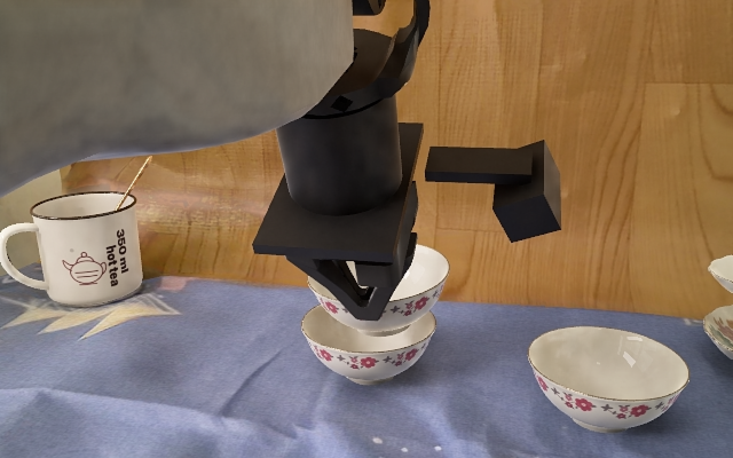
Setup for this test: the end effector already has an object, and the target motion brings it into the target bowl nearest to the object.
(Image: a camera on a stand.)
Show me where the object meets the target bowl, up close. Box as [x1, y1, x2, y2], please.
[240, 140, 520, 420]
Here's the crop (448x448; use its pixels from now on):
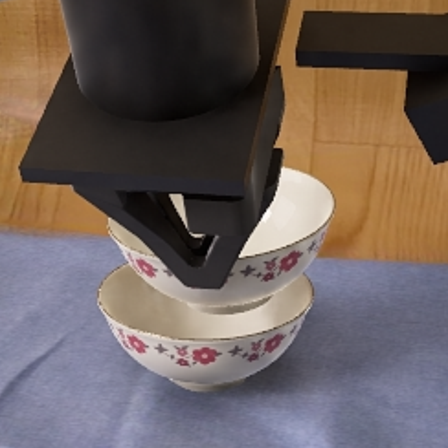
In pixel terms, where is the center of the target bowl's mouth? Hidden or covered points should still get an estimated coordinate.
[205, 289]
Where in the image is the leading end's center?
[228, 291]
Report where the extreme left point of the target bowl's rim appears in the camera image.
[101, 290]
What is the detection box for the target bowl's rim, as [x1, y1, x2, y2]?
[100, 248, 309, 338]
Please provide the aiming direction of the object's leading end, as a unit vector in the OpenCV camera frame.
[0.09, 0.93, 0.36]
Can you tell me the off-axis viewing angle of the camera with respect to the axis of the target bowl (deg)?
65°
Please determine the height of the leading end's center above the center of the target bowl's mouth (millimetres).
4.6 mm
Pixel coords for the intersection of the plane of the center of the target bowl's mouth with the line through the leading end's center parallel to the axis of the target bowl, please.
[228, 301]
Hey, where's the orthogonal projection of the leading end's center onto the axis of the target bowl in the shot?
[205, 279]
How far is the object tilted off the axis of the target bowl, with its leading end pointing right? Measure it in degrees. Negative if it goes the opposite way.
4
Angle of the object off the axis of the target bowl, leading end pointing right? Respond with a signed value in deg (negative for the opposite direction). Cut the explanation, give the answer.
4
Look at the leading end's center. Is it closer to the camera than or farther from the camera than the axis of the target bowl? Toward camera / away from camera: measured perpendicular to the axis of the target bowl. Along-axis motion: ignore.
Closer
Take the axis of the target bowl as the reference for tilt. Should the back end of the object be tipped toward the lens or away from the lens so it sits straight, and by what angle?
Away from the lens, 4°
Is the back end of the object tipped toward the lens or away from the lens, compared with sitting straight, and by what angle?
Toward the lens, 4°
